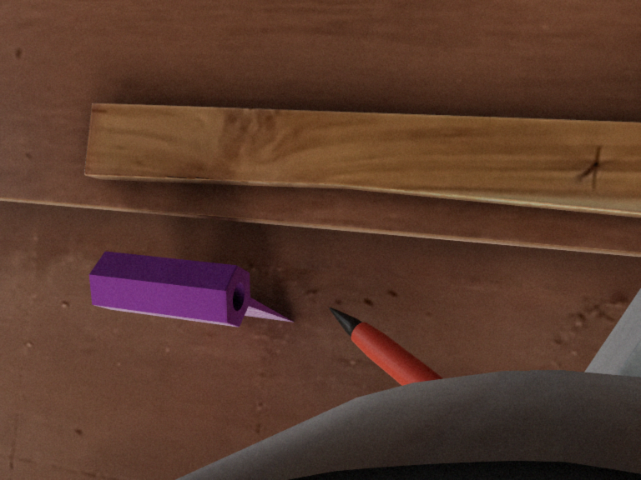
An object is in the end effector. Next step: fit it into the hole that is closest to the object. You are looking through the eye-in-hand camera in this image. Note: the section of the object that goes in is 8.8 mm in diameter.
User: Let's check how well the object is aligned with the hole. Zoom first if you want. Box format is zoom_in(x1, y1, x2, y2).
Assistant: zoom_in(160, 200, 440, 480)
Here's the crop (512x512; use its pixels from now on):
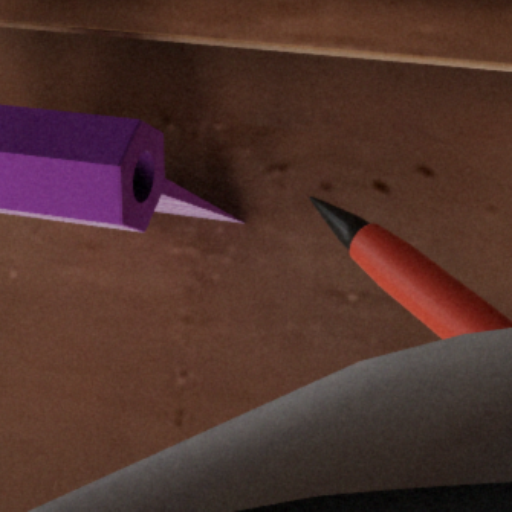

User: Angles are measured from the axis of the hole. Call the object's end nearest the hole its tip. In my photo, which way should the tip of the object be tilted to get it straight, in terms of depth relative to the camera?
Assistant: Toward the camera

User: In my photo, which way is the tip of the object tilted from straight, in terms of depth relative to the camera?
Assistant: Away from the camera

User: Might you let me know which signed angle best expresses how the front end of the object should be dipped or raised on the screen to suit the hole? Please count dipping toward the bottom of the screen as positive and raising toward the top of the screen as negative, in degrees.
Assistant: +27°

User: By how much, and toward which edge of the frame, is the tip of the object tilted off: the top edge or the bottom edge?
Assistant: 27° toward the top edge

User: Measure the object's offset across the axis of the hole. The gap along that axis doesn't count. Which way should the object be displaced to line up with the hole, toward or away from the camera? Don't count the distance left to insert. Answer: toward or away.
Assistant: toward

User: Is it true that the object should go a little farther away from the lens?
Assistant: No
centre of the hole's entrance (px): [143, 177]
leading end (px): [310, 197]
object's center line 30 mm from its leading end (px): [433, 295]
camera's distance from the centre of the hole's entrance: 20.4 cm
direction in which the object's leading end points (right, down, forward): [-0.66, -0.47, 0.59]
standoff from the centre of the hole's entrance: 31.7 mm
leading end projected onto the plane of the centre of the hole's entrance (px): [147, 177]
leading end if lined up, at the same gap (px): [308, 197]
